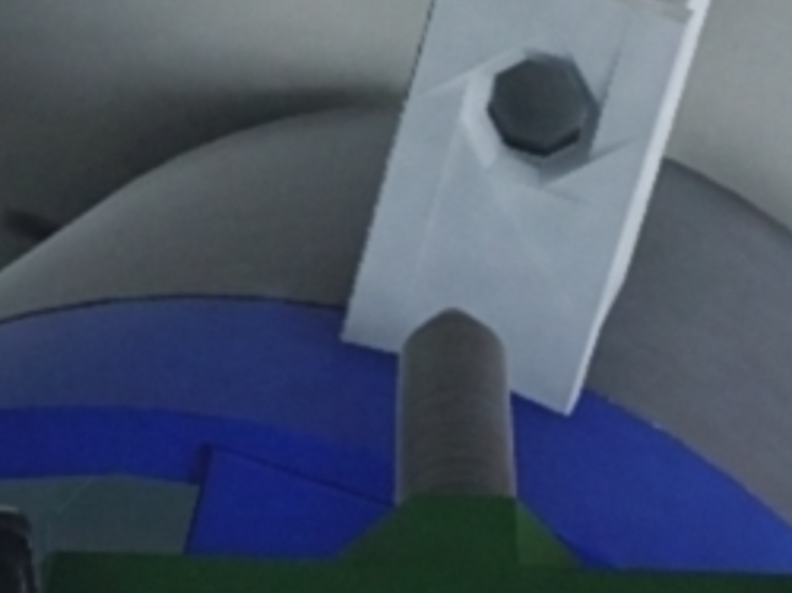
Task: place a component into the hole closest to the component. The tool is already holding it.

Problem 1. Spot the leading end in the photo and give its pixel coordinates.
(452, 322)
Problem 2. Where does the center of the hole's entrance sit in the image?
(528, 117)
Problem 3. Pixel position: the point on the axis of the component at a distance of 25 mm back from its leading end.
(456, 569)
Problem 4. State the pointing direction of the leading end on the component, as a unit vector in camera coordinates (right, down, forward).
[-0.07, -0.42, 0.91]
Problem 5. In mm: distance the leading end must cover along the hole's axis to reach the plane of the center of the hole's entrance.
35 mm
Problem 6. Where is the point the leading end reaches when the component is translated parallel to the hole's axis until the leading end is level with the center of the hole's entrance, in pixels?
(552, 179)
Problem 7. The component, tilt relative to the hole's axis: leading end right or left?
left
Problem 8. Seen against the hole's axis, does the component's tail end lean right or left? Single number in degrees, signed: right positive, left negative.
11.8
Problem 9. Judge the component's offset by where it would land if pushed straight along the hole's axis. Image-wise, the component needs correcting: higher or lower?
Higher
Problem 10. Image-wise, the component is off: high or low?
Low
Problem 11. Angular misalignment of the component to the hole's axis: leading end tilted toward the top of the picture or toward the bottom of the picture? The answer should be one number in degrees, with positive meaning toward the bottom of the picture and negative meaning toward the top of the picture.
-10.5
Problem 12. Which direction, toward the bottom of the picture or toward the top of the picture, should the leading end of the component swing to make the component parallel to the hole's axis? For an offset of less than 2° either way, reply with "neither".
down
